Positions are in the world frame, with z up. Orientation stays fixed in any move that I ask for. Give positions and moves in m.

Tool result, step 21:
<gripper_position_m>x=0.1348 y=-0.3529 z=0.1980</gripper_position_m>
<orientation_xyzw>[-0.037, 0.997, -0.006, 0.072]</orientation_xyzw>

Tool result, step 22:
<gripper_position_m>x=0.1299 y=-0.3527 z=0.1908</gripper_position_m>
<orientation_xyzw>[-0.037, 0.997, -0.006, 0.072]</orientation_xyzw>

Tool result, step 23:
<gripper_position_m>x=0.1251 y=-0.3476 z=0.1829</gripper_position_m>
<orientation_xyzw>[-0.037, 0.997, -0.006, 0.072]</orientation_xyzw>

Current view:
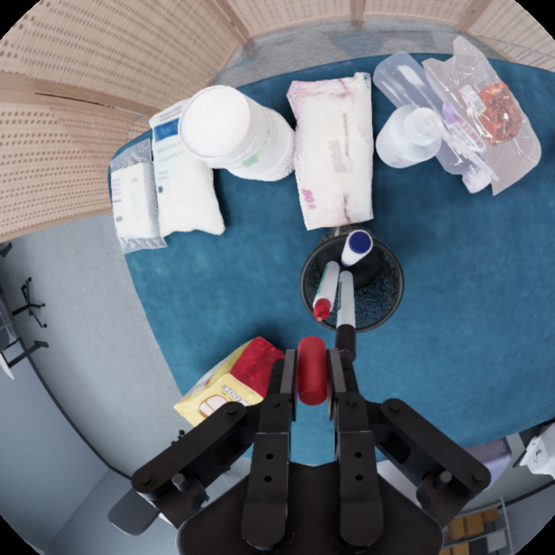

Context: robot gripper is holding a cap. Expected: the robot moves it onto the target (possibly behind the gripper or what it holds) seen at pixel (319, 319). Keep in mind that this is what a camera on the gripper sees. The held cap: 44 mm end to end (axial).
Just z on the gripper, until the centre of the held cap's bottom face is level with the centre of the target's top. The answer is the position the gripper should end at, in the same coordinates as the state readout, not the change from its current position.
x=0.1251 y=-0.3476 z=0.1552
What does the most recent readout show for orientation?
[-0.037, 0.997, -0.006, 0.072]
